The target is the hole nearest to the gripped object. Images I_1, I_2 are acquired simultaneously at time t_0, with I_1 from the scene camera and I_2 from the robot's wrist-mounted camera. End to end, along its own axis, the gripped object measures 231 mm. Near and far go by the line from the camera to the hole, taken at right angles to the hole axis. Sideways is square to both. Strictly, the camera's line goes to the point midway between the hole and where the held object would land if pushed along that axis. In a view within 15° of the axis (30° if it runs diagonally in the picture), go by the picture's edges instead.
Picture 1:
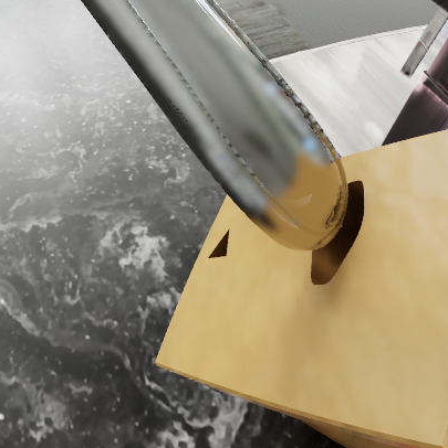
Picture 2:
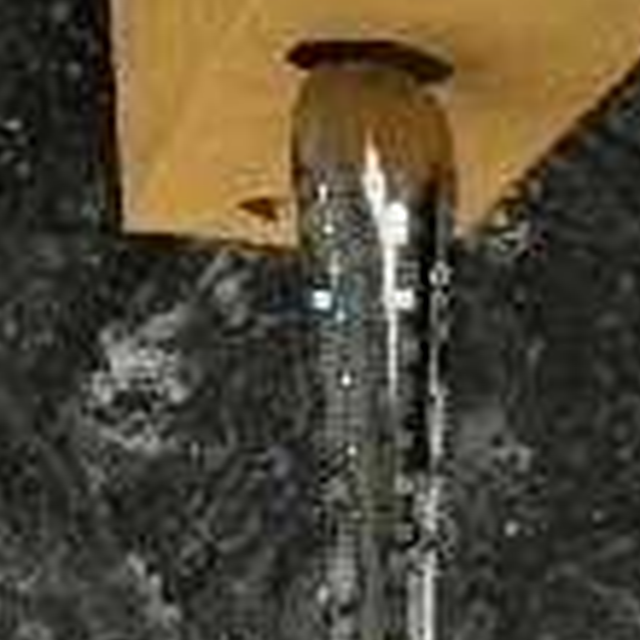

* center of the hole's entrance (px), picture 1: (337, 229)
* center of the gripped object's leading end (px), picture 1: (334, 227)
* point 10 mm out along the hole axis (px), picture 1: (300, 199)
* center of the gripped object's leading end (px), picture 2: (370, 68)
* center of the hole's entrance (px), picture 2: (370, 63)
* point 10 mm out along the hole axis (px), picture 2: (378, 121)
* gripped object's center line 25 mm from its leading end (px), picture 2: (376, 205)
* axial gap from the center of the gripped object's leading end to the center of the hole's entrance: 1 mm
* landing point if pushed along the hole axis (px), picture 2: (369, 63)
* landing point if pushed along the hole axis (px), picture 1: (337, 229)
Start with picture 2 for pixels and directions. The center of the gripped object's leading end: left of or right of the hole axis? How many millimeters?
0 mm
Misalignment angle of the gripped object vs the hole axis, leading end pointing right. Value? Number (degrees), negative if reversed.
3
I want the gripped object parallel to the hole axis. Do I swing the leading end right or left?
left
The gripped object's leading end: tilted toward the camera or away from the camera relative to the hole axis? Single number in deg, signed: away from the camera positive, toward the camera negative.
9
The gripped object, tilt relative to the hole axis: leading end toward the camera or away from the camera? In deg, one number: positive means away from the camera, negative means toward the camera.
9
